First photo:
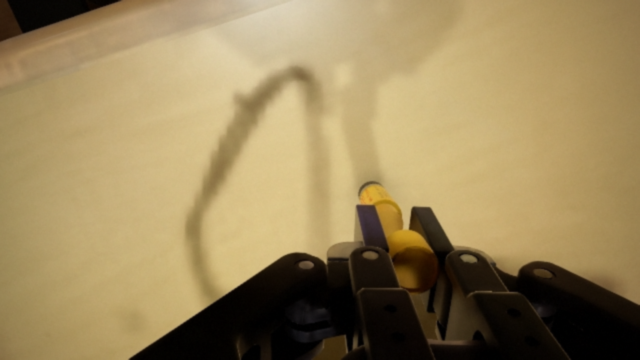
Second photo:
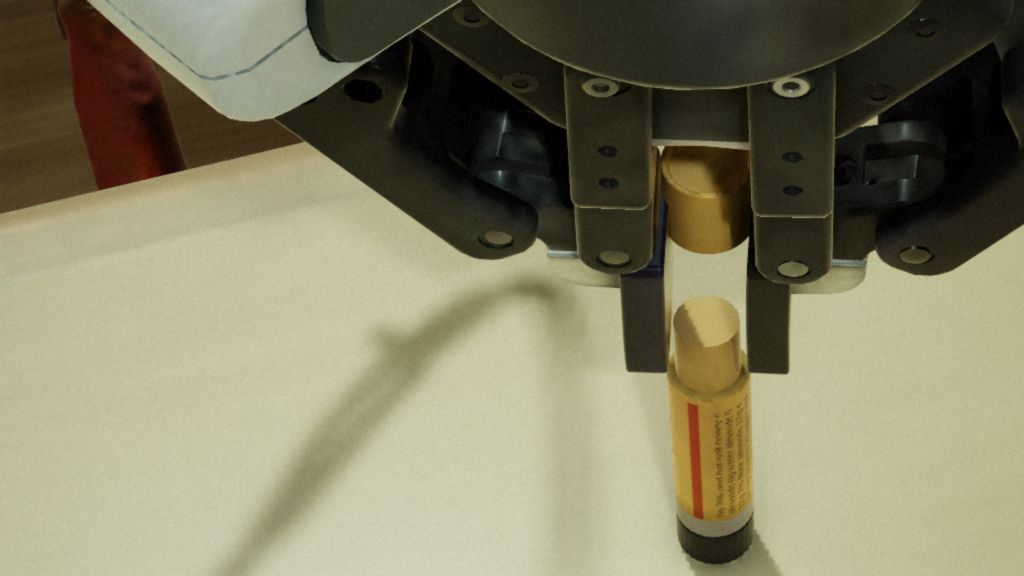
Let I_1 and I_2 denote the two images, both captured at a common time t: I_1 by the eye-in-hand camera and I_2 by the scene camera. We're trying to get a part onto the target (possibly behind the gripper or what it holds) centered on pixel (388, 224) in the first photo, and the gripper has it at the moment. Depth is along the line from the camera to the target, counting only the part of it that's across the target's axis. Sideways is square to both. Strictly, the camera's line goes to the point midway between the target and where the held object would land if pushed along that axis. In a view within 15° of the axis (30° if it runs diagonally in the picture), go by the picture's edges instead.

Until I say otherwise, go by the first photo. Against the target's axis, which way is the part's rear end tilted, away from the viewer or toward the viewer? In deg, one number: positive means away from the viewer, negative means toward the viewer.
4
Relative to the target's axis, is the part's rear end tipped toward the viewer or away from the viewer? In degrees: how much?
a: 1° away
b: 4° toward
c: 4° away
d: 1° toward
c
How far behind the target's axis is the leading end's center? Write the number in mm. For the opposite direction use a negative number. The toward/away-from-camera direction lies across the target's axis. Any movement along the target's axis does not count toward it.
2
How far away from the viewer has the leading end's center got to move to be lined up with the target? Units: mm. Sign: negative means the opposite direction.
-2
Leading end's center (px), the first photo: (404, 251)
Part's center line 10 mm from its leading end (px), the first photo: (410, 263)
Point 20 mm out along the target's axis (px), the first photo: (396, 239)
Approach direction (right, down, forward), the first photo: [0.02, -0.15, 0.99]
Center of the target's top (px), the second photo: (706, 321)
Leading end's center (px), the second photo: (708, 218)
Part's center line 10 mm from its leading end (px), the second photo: (708, 180)
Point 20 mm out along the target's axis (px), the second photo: (702, 245)
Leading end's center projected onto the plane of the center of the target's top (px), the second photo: (713, 328)
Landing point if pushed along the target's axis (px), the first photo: (391, 229)
